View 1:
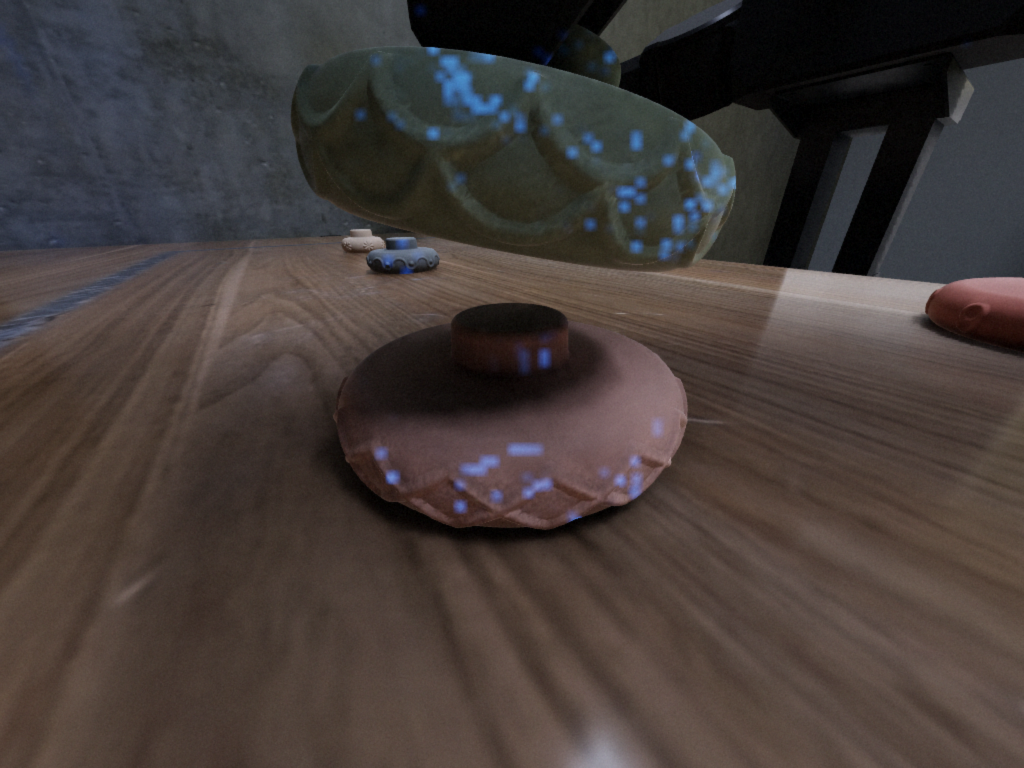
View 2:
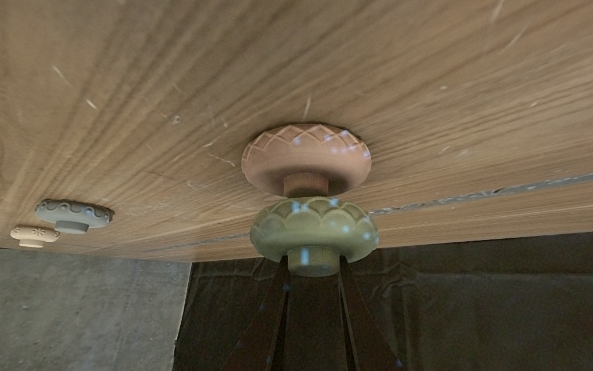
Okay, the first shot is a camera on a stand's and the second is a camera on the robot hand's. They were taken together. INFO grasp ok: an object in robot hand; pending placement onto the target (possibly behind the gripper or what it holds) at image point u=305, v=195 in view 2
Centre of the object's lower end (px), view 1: [510, 236]
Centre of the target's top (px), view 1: [509, 315]
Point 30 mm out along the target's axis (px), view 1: [506, 150]
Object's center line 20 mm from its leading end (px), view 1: [531, 103]
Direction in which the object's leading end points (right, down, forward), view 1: [-0.17, 0.88, 0.45]
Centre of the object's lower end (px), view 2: [313, 222]
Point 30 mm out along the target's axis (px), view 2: [306, 248]
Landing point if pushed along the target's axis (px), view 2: [312, 195]
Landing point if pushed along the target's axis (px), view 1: [511, 320]

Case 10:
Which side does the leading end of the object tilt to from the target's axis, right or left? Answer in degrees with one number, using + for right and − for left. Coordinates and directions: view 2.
0

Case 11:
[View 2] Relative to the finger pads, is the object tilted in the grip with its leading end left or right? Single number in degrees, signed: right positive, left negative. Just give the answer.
0

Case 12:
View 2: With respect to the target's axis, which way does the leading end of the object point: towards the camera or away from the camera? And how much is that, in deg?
Away, 11°

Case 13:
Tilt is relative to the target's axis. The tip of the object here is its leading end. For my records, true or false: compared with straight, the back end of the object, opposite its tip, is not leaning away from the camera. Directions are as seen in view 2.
True

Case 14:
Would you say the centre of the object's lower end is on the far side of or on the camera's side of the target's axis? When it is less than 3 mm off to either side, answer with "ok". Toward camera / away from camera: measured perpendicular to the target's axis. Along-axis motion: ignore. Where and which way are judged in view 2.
ok

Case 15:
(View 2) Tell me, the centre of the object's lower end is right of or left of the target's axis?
Right

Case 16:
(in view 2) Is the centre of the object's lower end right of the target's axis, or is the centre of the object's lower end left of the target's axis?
Right
